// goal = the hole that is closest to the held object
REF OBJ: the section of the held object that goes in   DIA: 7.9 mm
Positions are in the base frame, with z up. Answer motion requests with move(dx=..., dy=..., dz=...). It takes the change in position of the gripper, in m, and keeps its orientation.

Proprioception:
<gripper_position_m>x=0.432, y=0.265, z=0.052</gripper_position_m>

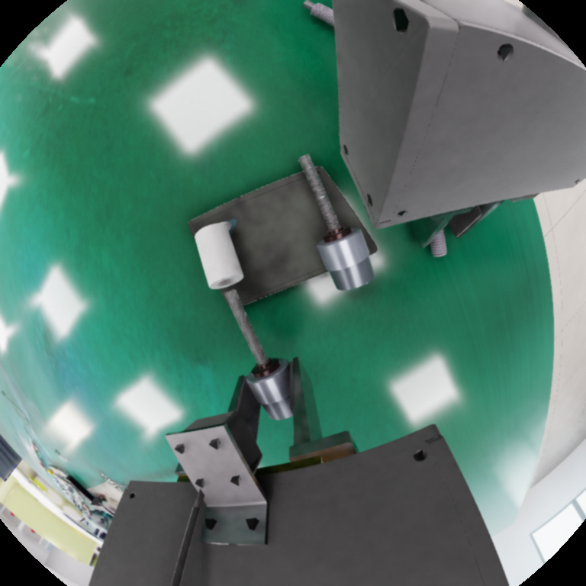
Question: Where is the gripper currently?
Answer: x=0.432, y=0.265, z=0.052
